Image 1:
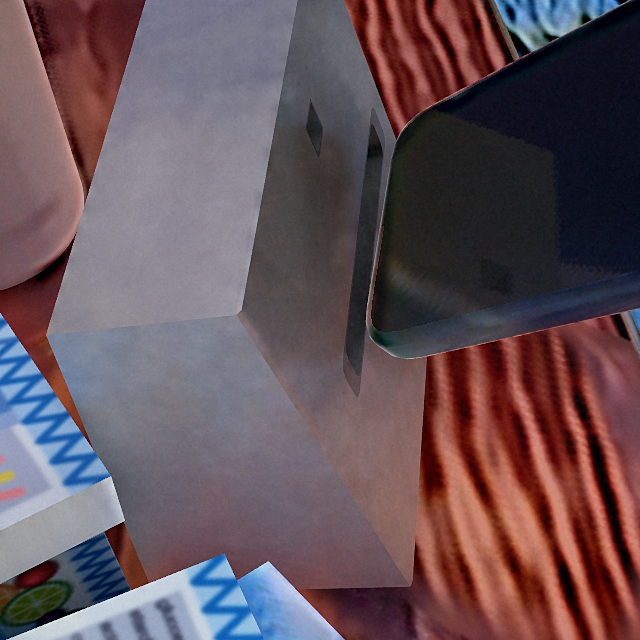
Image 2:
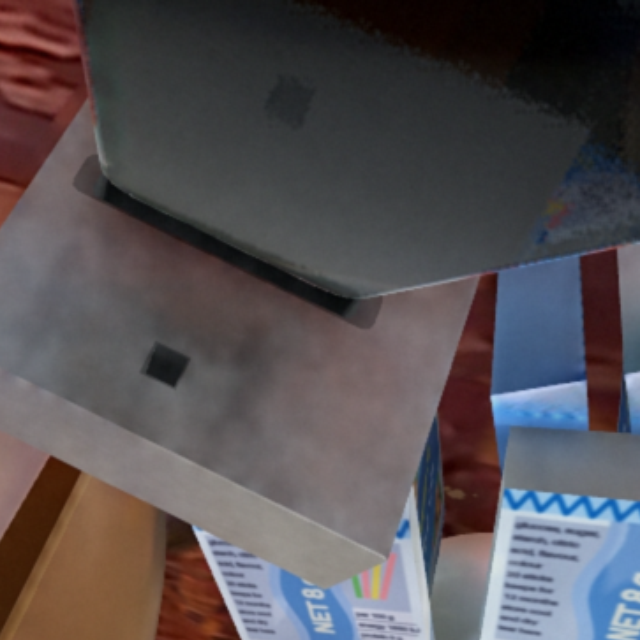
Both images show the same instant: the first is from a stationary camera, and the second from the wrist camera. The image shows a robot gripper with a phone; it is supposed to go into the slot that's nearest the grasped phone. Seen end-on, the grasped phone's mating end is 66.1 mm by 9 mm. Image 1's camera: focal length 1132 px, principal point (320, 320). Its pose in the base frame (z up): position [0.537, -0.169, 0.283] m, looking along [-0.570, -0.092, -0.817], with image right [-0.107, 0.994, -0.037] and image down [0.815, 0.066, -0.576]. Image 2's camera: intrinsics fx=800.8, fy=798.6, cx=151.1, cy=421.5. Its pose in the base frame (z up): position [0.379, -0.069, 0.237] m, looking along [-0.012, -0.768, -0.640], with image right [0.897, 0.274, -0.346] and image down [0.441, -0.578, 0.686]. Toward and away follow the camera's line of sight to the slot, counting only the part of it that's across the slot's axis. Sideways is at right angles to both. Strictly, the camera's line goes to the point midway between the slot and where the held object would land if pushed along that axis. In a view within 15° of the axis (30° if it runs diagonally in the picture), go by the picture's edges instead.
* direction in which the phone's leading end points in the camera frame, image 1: [-0.72, 0.25, 0.65]
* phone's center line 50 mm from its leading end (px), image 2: (284, 168)
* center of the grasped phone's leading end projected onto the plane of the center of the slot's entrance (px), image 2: (229, 240)
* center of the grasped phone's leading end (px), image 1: (388, 239)
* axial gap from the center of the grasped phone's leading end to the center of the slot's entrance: 5.3 mm
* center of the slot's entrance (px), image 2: (228, 240)
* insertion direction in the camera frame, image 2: [-0.17, 0.37, 0.92]
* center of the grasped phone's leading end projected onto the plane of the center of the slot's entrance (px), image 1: (365, 242)
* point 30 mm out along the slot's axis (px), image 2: (267, 154)
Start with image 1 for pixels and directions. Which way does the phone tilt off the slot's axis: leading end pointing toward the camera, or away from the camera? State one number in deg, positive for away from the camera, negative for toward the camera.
22
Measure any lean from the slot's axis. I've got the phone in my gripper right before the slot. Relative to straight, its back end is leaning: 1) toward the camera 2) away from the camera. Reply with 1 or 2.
1
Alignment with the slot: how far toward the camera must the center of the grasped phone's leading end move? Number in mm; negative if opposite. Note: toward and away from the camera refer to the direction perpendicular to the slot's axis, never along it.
-0.1
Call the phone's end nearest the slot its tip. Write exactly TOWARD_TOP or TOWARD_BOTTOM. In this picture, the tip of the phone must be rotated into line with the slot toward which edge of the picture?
TOWARD_TOP
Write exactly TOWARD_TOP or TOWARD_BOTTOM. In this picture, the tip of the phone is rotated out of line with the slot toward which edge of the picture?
TOWARD_BOTTOM
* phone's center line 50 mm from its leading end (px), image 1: (579, 163)
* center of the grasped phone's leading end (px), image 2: (235, 227)
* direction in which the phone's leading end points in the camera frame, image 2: [-0.06, -0.05, 1.00]
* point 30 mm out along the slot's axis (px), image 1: (496, 226)
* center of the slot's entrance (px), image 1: (365, 242)
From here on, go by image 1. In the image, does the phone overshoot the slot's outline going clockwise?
No.
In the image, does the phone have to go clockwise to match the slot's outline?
Yes.
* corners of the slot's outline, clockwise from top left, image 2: (108, 161), (366, 286), (352, 321), (89, 193)
